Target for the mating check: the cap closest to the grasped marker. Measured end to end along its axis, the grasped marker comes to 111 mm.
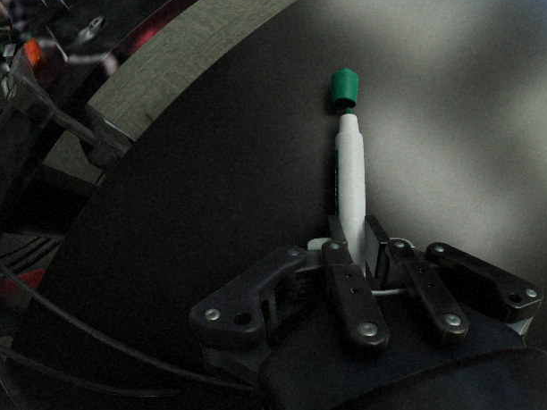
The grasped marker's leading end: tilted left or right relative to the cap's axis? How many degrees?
left, 5°

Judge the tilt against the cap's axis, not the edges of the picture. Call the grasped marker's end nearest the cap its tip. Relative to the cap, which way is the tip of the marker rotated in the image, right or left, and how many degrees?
Left, 5 degrees

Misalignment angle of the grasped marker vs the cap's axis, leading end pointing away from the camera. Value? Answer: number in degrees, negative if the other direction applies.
0

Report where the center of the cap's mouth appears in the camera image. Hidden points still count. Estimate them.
(343, 104)

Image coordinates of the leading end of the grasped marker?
(348, 108)

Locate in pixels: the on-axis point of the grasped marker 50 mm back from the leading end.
(350, 179)

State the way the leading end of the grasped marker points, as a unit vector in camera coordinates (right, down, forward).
[0.02, -0.98, 0.20]

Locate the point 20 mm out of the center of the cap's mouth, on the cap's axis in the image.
(341, 130)

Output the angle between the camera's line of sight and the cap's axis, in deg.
60°

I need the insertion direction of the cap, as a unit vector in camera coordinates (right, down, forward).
[0.11, -0.98, 0.18]

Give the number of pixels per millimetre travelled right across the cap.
1.5

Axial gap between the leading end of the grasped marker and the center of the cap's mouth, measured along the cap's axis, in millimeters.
3 mm

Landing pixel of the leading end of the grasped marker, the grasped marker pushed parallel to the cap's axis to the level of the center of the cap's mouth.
(348, 104)
